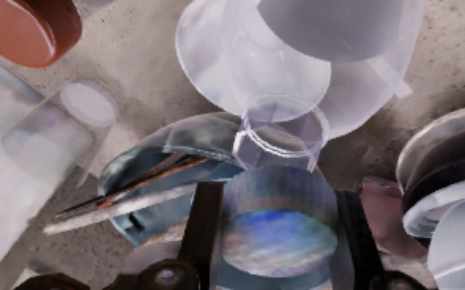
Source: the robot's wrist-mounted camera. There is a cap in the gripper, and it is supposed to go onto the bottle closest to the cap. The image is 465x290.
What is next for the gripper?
Swing the cap's tail end 13 degrees left and 5 degrees away from the camera, pivoting on its leading end. Move the cap 5.6 mm left and 2.9 mm away from the camera. Then guide it straight on.

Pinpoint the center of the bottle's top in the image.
(273, 157)

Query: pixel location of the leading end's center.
(277, 203)

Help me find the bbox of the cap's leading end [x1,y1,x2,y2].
[219, 164, 336, 236]

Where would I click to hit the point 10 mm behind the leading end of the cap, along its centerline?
(277, 233)

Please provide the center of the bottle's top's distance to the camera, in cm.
14.5 cm

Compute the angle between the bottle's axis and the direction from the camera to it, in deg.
51 degrees

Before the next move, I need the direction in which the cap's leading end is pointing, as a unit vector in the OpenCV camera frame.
[0.01, -0.69, 0.72]

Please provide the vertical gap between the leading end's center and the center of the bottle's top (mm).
17.4 mm

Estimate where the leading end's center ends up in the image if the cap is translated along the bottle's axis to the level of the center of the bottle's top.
(292, 158)

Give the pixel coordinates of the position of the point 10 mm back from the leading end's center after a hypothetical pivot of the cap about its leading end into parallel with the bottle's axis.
(268, 233)

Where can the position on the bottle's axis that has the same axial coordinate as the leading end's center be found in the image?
(257, 202)
